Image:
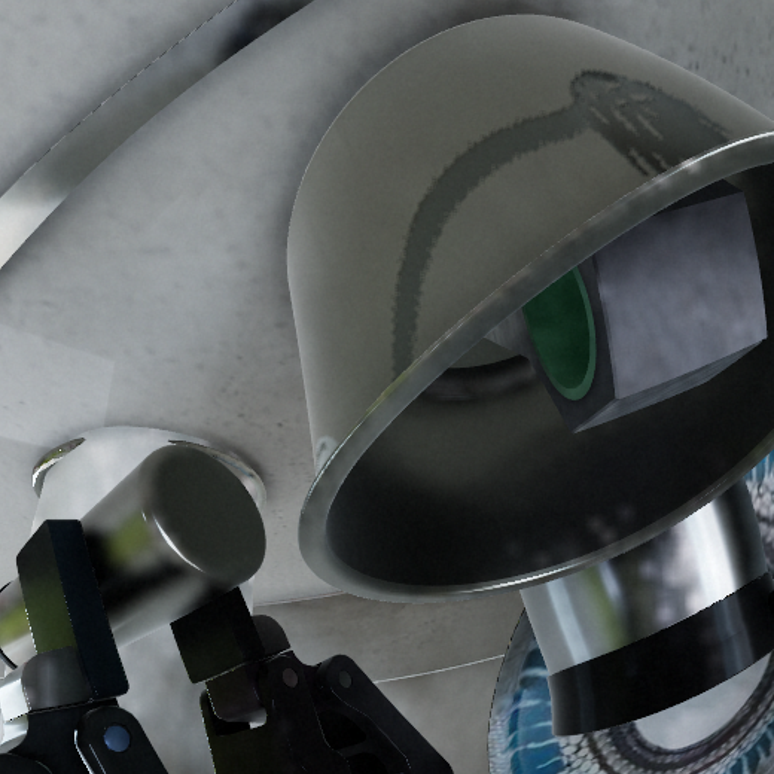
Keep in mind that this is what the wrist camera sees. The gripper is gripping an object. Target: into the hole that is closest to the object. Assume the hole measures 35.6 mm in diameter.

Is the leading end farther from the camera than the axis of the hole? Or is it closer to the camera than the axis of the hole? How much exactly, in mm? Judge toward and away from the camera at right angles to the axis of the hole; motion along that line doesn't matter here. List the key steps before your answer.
Leading end at x=211, y=507, hole at x=551, y=309
Gap along the axis ≈ 78.5 mm
Pushed straight in, it lands at x=611, y=403
Its miss has a component of 34.1 px closer to the camera
Scale that way ≈ 1.91 px/mm
Offset = 34.1 / 1.91 = 17.9 mm
Answer: closer, 17.9 mm
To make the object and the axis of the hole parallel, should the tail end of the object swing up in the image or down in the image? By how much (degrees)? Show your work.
Leading end at x=211, y=507
30 mm back along its center line: x=127, y=569
If it were straight, that would be at x=83, y=525
The difference has a component of 53.6 px down in the image
At about 4.37 px/mm, that's 53.6 / 4.37 = 12.3 mm
Its tail end leans asin(12.3 / 30) = 24° that way, so its leading end points up in the image
Answer: up, 24°
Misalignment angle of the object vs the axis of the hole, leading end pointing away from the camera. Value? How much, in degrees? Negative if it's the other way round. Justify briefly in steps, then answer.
If it were straight, the object would be seen about 111° from end-on
It's seen about 126° from end-on
Its tail end leans 126 - 111 = 15° farther from the camera, so its leading end points closer to the camera
Answer: -15
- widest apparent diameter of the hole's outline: 165 px
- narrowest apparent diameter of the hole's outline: 58 px
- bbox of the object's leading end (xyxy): [143, 441, 269, 581]
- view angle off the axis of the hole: 68°
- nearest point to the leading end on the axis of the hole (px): x=217, y=401
